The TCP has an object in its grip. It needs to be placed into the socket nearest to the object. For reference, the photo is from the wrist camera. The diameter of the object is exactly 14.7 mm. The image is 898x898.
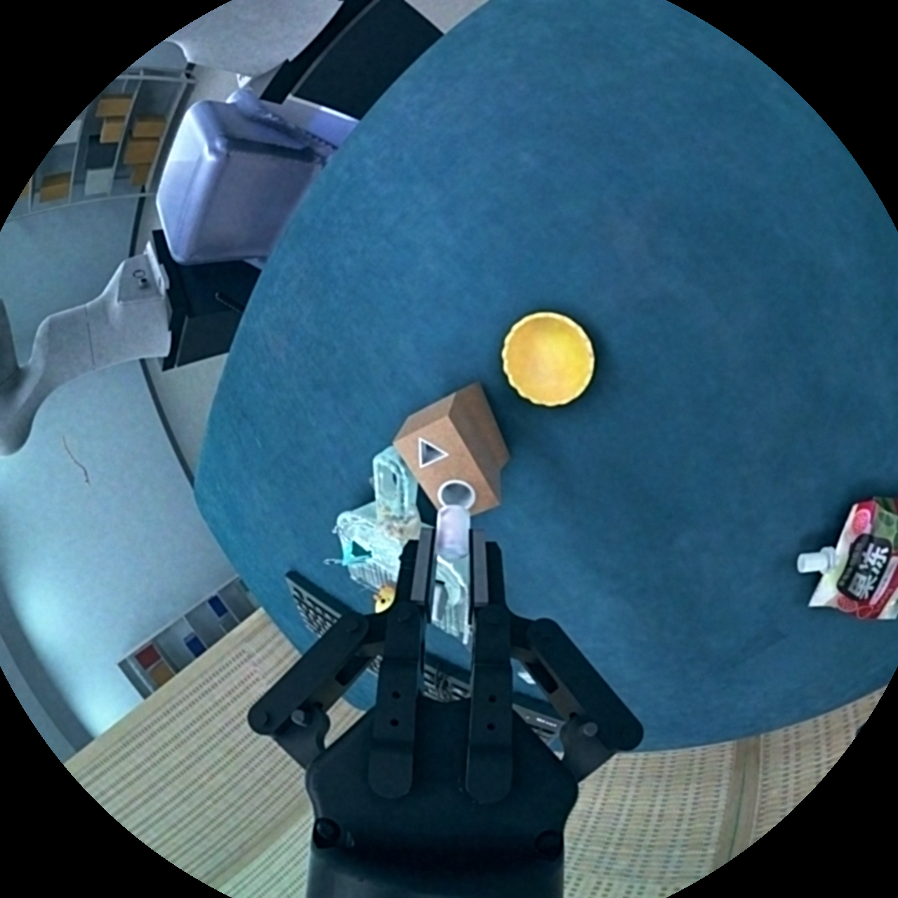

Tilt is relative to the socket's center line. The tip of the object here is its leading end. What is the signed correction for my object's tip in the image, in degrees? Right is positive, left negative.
7°

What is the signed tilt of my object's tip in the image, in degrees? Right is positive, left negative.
-7°
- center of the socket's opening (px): (456, 496)
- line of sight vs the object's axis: 59 deg
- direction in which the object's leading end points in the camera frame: [0.04, -0.75, 0.66]
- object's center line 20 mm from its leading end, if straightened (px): (448, 540)
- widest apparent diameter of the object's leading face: 32 px
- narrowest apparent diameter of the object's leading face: 16 px

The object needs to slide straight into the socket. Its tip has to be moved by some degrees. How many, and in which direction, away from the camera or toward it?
22 degrees, away from the camera.
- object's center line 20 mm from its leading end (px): (452, 551)
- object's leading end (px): (454, 512)
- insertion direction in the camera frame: [0.12, -0.44, 0.89]
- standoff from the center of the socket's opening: 13.5 mm
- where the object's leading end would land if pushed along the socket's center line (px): (456, 496)
